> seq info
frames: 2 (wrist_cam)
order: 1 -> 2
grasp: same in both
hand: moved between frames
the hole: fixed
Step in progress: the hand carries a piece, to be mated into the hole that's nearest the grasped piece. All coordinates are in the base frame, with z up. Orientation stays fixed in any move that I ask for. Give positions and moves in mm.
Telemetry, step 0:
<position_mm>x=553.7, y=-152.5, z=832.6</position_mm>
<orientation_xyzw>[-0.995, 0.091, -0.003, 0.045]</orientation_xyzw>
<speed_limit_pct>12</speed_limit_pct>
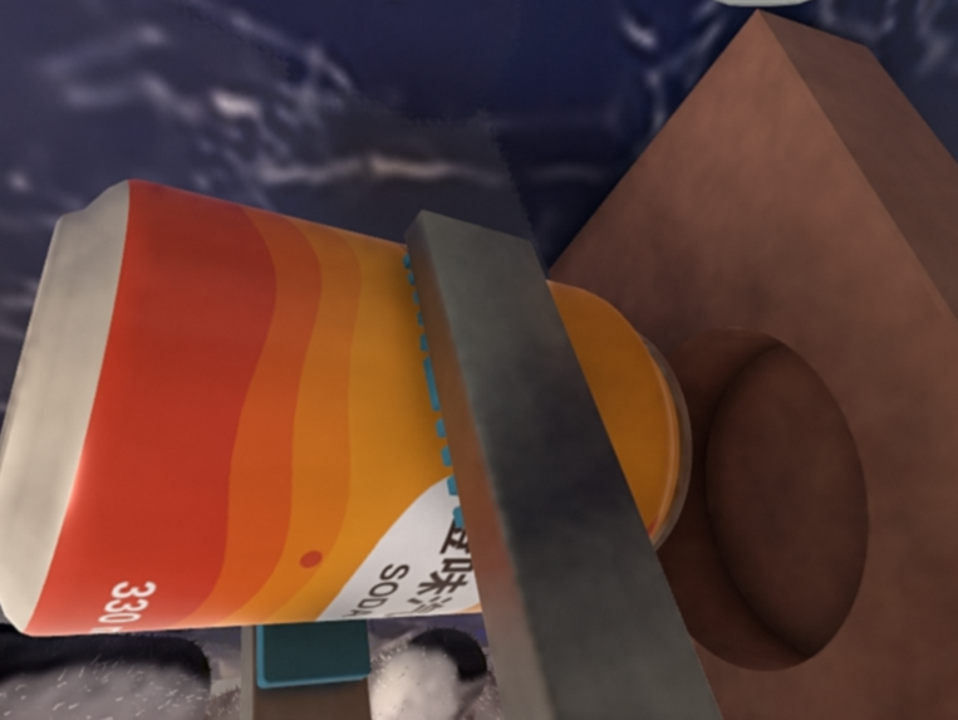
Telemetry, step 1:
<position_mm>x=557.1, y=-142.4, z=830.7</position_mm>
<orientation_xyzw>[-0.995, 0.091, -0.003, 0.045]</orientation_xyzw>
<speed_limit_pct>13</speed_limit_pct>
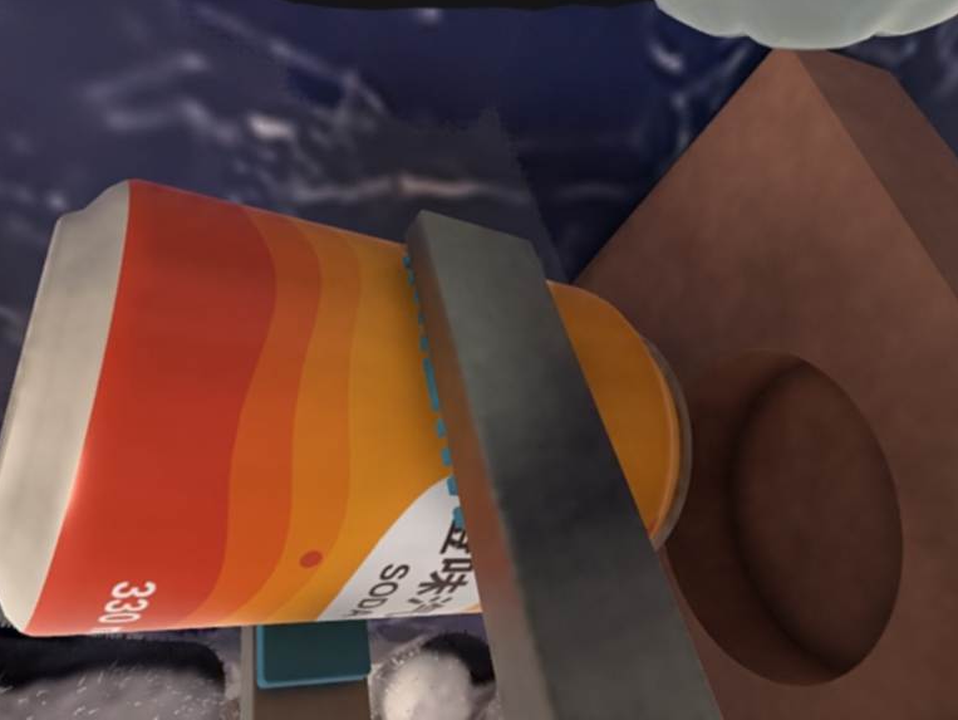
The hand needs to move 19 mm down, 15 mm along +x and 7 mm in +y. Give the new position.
x=572.1, y=-135.4, z=811.7
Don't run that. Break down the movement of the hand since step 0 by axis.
x=3.4, y=10.1, z=-1.9
